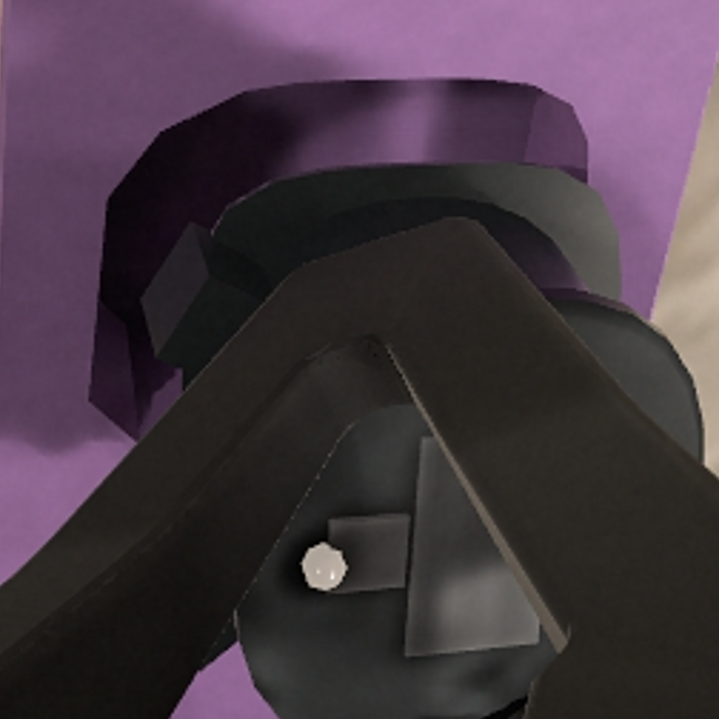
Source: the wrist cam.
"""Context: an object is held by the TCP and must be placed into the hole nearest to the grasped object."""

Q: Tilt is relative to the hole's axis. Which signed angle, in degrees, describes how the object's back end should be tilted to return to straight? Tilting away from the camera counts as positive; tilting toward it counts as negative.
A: +14°
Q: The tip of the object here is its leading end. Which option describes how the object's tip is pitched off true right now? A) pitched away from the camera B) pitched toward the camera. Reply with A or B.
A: A
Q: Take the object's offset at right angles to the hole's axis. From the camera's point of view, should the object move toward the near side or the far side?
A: Toward the near side.
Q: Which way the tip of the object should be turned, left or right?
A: It should be turned to the right.
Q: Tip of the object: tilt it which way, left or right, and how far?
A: 6° to the right
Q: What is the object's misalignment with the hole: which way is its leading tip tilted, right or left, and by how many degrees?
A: Left, 6 degrees
